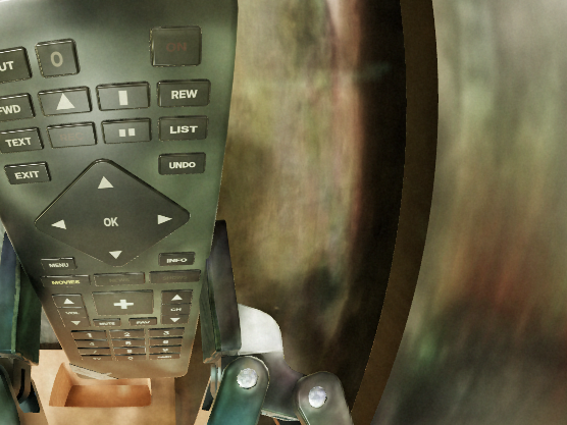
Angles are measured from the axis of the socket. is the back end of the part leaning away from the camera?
no
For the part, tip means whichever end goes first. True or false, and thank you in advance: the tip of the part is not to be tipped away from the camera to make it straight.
True
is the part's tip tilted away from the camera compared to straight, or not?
yes
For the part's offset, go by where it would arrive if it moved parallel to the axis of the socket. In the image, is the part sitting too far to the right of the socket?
Yes
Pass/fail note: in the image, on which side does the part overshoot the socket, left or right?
Right
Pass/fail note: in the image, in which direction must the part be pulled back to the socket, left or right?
Left
